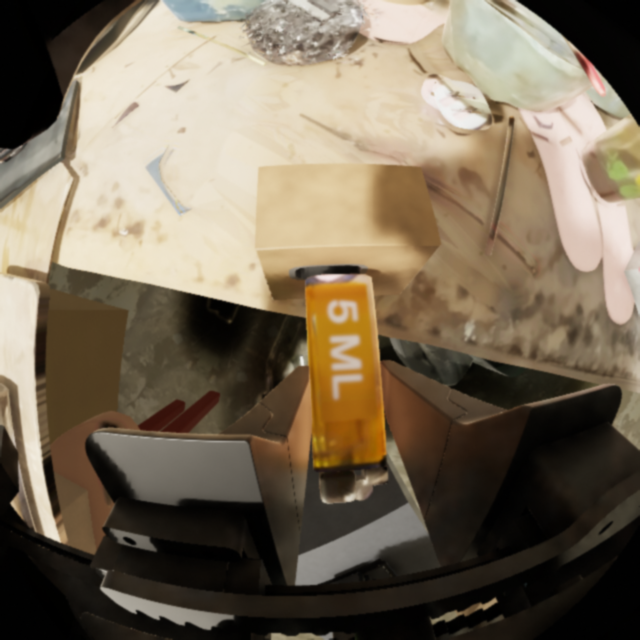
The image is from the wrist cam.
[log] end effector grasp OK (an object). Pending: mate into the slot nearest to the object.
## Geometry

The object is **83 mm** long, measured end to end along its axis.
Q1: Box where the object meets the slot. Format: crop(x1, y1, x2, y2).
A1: crop(230, 200, 590, 560)
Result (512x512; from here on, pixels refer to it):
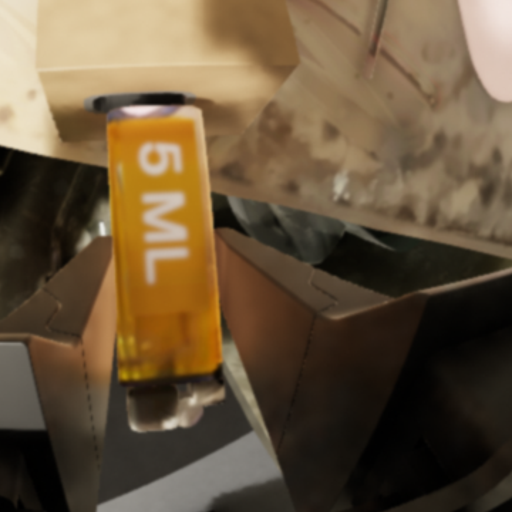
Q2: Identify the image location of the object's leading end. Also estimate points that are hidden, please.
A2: [153, 112]
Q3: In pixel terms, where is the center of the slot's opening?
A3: [139, 102]
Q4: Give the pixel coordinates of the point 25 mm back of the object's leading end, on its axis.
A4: [160, 201]
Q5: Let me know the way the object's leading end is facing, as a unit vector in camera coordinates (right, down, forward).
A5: [-0.05, -0.96, 0.27]
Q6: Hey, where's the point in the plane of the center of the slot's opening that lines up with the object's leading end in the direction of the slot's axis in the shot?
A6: [152, 93]
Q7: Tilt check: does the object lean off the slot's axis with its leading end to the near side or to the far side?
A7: far side
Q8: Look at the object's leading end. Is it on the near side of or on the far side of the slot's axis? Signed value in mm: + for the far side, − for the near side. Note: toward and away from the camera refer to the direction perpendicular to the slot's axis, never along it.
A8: -6.1
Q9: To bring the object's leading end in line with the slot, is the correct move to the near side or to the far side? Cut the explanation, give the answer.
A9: far side
